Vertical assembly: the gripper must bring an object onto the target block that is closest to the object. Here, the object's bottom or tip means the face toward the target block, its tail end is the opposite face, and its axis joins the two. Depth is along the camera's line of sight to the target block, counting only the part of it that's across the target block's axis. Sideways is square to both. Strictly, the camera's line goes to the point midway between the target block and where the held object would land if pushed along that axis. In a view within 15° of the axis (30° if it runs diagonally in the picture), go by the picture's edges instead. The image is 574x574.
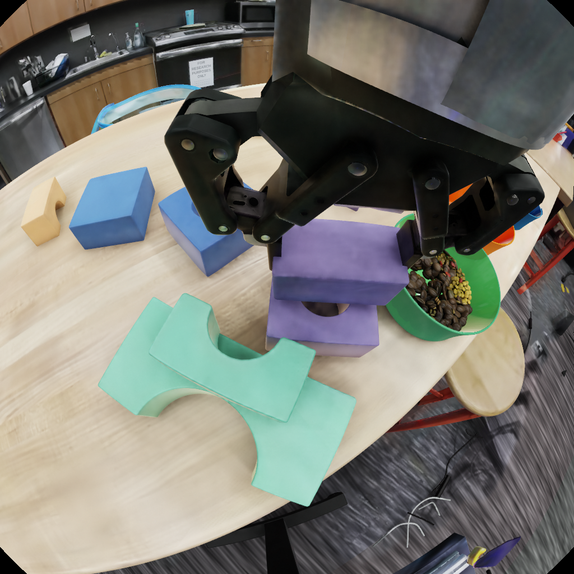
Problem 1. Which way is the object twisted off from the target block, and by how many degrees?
Counterclockwise, 1.5°
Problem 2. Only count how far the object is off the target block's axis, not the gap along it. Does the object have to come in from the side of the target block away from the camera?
Yes
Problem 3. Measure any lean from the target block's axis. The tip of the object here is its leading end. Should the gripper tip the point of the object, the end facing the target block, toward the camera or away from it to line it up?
Toward the camera
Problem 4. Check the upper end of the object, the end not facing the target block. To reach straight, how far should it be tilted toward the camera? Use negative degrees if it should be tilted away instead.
-6.5°
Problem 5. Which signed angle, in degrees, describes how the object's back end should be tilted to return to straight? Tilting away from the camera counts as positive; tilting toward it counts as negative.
+6.5°
